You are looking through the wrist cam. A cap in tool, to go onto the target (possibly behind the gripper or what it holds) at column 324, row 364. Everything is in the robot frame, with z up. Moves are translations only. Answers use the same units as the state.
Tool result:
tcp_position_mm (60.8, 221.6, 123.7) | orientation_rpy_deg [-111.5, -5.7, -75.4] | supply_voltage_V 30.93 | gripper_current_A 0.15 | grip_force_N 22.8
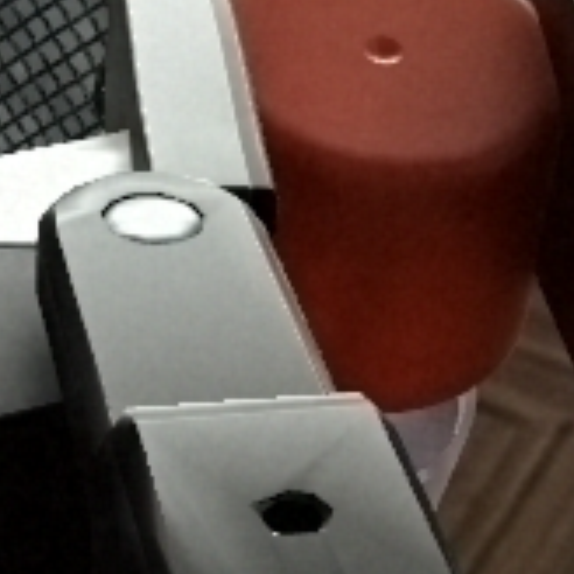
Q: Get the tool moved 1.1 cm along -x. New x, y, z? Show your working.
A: Now at (60.8, 221.6, 123.7)
Move by (-11.0, 0.0, 0.0)
x: 60.8 - 11.0 = 49.8
y: 221.6 + 0.0 = 221.6
z: 123.7 + 0.0 = 123.7
Answer: (49.8, 221.6, 123.7)

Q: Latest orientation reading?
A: [-111.5, -5.7, -75.4]
